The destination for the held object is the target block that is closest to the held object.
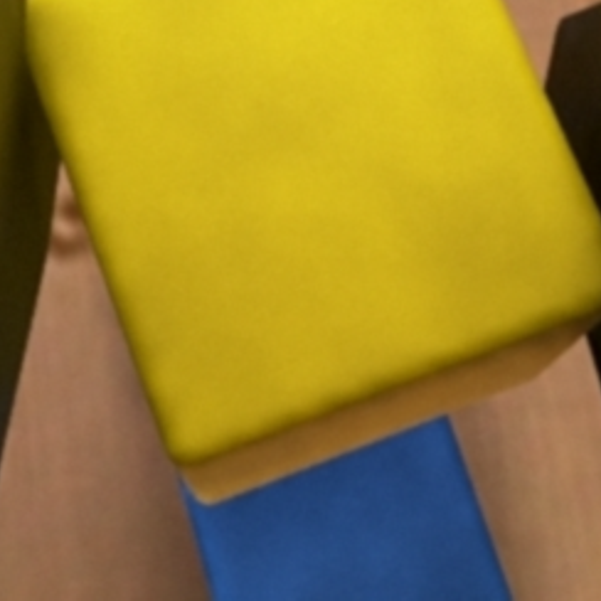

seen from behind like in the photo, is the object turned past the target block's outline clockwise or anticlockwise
anticlockwise

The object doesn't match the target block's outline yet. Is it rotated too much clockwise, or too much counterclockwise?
It's rotated too much counterclockwise.

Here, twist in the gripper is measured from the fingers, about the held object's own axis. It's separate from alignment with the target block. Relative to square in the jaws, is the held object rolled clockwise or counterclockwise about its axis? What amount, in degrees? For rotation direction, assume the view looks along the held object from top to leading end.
counterclockwise, 21°

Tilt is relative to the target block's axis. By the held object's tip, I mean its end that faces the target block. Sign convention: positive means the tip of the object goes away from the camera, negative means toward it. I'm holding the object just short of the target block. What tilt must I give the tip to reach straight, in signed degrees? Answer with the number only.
-5

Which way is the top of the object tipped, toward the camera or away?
toward

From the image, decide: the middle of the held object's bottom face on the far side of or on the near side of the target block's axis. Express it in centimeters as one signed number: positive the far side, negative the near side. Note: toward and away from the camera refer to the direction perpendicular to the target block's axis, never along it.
0.02
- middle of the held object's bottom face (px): [304, 263]
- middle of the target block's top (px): [292, 367]
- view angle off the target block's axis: 16°

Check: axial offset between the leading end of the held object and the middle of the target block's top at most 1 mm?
no
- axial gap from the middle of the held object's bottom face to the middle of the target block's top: 3.28 cm
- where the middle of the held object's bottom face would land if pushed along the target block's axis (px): [293, 366]
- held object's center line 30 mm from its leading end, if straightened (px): [320, 106]
